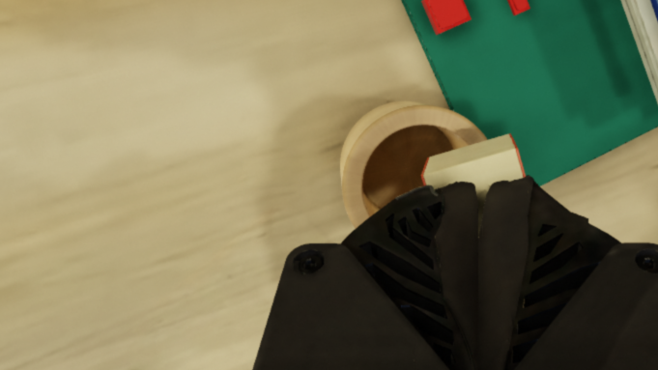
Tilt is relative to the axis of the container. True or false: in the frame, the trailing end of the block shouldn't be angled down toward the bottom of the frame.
True

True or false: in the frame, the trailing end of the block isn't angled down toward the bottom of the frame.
False

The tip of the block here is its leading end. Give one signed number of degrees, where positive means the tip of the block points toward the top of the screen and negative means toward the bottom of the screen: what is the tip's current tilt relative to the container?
3.9

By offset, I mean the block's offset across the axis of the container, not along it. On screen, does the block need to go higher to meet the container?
No

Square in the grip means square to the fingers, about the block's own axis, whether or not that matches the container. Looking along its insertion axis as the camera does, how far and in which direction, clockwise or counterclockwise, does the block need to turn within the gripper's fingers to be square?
It needs to turn 16.3° clockwise in the fingers.

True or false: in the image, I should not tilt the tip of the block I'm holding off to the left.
False

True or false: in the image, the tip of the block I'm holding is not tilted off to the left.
True

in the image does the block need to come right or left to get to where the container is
left

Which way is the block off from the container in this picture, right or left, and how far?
Right, 18.0 mm

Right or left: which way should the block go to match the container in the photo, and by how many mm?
Left, 18.0 mm
